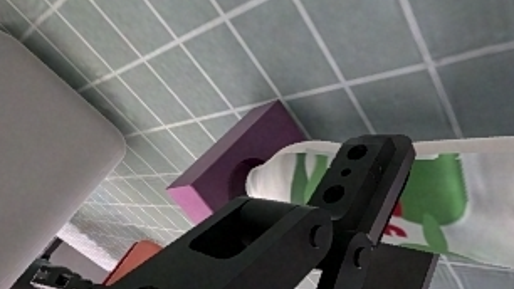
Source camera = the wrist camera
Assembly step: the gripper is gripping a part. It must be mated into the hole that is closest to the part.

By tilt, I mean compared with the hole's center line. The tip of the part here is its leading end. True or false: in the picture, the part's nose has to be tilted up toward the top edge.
False
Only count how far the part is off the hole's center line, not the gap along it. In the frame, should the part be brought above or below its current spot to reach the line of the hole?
Below
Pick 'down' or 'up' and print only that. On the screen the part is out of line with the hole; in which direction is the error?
up
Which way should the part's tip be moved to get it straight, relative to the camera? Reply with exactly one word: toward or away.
away
